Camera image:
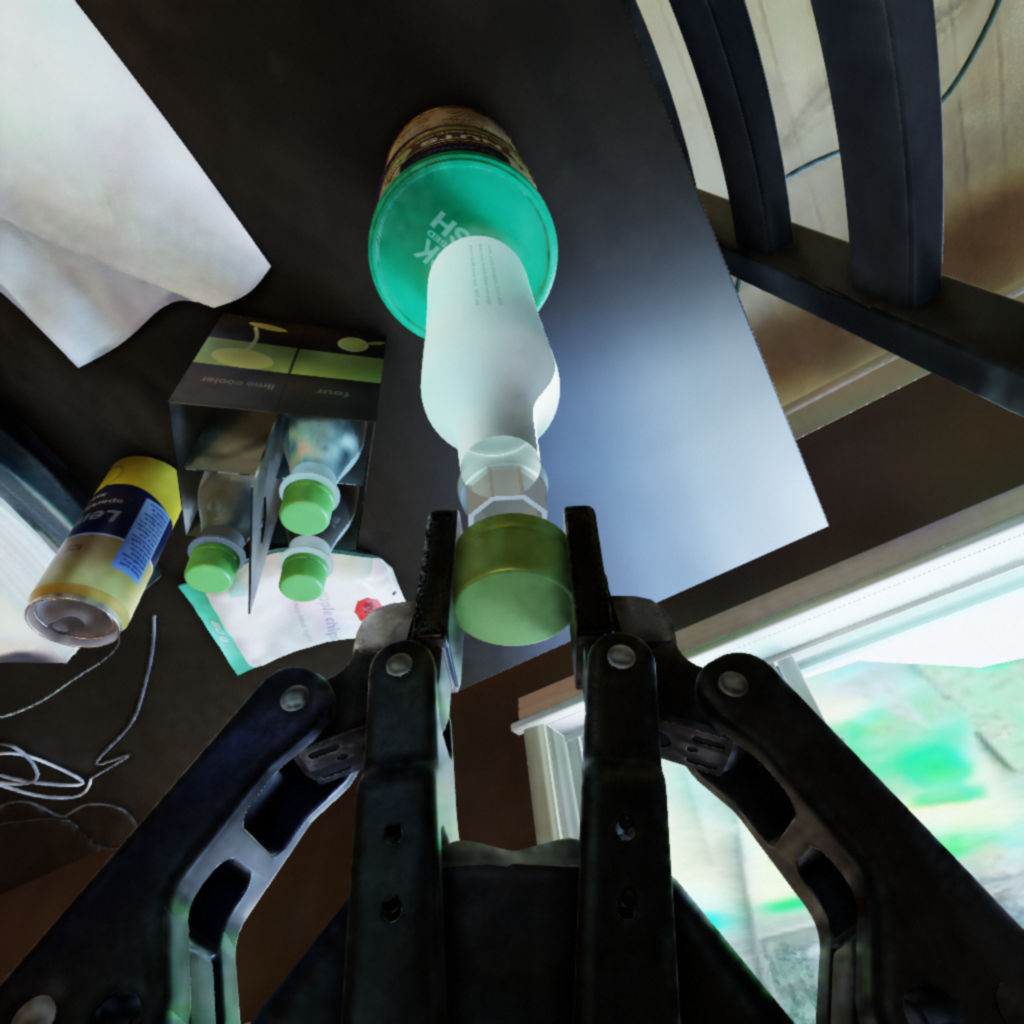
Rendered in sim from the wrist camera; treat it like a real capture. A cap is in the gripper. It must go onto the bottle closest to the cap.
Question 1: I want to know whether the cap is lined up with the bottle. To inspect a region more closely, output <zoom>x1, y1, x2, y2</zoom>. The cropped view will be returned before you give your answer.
<zoom>400, 380, 650, 630</zoom>
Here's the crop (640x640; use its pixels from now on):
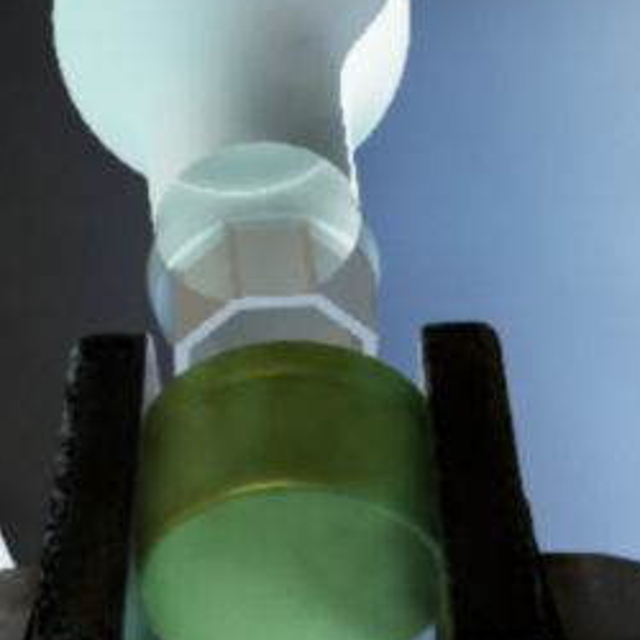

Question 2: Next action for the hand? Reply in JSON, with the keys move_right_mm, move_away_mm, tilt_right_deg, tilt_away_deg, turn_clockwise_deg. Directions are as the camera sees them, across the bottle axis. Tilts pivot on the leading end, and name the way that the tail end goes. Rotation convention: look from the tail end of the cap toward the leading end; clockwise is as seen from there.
{"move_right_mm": -0.3, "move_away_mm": 8.9, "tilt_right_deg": 5, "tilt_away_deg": 0, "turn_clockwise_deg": 0}

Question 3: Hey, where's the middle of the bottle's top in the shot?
[276, 372]

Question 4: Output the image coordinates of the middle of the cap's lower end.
[289, 450]

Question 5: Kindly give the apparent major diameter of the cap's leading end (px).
303

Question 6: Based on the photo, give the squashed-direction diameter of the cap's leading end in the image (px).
206

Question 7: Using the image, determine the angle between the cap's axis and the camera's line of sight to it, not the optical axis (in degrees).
47

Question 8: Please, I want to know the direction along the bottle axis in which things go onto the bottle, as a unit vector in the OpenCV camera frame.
[-0.09, -0.68, 0.73]

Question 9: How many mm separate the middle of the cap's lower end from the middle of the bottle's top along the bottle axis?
19.3 mm

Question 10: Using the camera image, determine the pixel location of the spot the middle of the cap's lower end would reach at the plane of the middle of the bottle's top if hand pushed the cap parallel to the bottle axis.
[271, 308]
